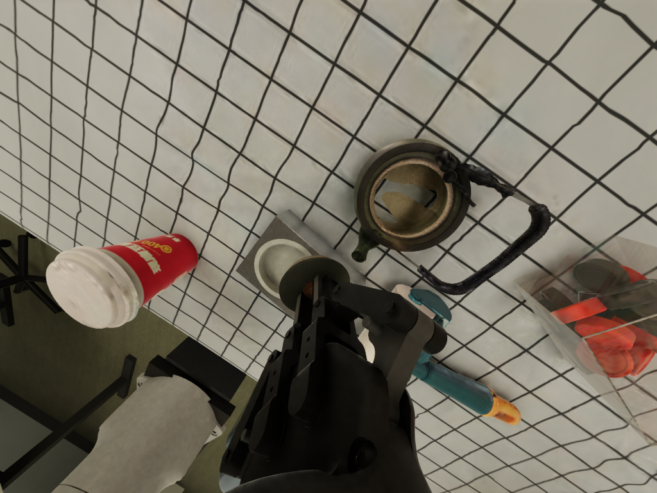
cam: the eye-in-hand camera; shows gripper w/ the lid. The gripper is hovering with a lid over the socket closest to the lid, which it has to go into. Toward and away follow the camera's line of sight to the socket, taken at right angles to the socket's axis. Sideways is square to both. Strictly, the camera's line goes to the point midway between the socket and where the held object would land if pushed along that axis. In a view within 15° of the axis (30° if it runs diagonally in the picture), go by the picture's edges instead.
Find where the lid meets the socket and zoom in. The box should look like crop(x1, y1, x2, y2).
crop(230, 160, 440, 370)
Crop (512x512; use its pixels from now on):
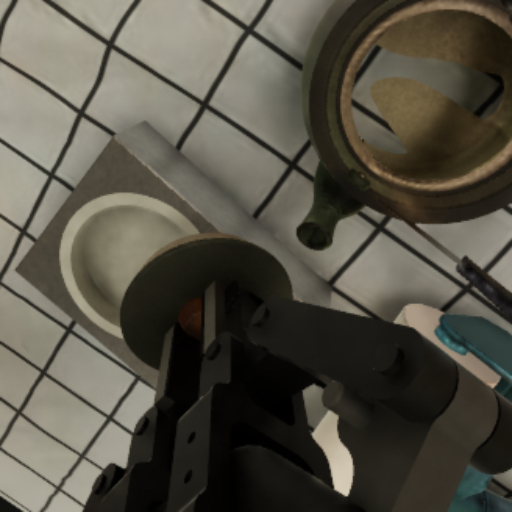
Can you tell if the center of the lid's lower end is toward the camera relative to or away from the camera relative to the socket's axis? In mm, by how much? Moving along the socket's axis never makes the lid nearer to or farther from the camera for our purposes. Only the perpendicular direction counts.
toward, 30.2 mm
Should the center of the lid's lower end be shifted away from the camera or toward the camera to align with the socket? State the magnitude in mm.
away, 30.2 mm
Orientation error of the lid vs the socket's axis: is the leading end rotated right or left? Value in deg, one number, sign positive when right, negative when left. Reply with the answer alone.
-26
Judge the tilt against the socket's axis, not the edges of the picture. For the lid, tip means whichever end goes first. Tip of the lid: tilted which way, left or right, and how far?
26° to the left
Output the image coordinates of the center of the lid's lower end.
(203, 291)
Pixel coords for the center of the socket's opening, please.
(136, 272)
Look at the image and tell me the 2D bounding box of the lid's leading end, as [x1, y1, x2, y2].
[131, 230, 272, 344]
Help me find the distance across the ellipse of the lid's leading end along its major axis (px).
143 px
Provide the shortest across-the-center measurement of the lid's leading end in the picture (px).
110 px
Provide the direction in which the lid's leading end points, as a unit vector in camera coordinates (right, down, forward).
[-0.22, -0.50, 0.84]
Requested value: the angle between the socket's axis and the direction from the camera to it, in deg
35 degrees
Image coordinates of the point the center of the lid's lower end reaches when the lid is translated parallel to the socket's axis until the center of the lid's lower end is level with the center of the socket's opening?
(222, 259)
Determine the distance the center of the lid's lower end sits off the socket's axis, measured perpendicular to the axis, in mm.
40.0 mm
